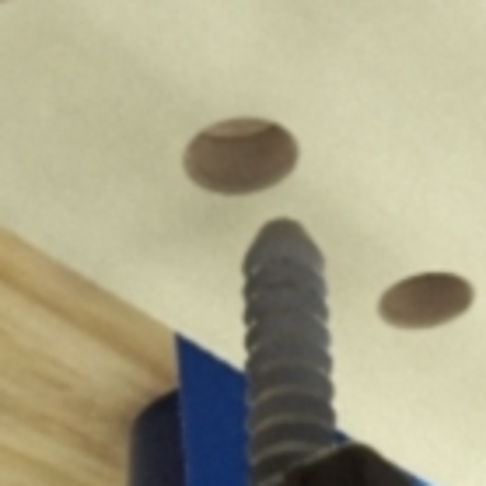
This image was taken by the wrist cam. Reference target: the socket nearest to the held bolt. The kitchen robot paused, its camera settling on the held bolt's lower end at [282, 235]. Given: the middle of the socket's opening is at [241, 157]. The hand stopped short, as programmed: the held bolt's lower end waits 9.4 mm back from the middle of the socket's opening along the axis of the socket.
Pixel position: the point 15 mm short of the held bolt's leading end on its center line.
[287, 340]
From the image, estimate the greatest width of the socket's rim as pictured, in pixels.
108 px
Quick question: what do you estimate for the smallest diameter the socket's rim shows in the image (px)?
71 px
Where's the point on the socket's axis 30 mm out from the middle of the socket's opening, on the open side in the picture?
[269, 384]
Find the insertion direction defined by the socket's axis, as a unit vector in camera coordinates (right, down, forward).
[-0.10, -0.83, 0.55]
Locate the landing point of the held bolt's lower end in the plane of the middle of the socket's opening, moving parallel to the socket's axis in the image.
[273, 170]
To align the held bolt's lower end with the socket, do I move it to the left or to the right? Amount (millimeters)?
left, 3.4 mm
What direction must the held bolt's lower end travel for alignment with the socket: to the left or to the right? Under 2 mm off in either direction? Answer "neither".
left
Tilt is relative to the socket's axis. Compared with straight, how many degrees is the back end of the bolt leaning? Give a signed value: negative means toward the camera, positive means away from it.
-6.6°
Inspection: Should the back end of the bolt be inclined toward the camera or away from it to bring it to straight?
The back end should be inclined 6.6° away from the camera.
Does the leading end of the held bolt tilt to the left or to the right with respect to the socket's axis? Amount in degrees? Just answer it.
right, 4.0°
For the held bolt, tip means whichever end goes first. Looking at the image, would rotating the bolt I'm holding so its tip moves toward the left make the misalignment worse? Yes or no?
No
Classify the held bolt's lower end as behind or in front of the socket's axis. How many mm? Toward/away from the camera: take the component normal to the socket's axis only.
behind, 3.0 mm
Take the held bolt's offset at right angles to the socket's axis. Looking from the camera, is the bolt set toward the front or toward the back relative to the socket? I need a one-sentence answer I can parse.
It is set toward the back.
